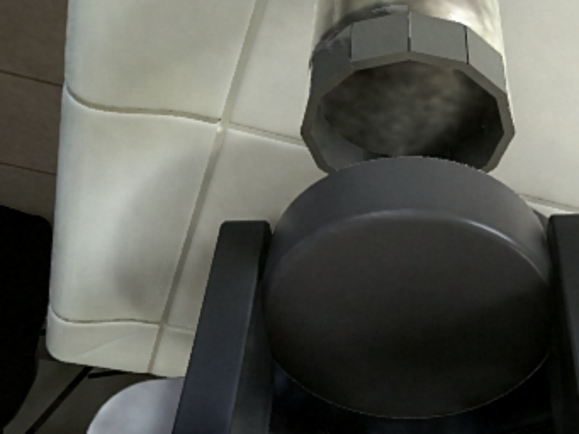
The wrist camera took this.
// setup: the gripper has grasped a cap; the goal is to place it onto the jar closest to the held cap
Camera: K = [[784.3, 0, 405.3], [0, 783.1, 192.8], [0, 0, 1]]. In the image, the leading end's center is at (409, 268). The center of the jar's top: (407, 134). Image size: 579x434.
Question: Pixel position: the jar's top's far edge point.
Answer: (408, 199)
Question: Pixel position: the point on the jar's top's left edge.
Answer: (299, 134)
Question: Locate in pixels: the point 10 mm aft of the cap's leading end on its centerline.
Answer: (409, 314)
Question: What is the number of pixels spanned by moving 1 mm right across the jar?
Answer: 5.4
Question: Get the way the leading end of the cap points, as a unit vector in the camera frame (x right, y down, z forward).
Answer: [0.00, -0.62, 0.78]
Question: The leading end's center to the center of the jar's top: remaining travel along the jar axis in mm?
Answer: 29.4 mm
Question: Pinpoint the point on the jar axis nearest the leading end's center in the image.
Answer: (408, 268)
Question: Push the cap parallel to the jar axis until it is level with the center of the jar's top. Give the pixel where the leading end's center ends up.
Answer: (408, 134)
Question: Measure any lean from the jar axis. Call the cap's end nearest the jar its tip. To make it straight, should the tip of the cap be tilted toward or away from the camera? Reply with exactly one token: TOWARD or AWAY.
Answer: TOWARD
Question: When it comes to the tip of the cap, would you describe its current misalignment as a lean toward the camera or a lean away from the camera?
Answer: Away
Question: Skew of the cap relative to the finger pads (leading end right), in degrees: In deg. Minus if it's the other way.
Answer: 0
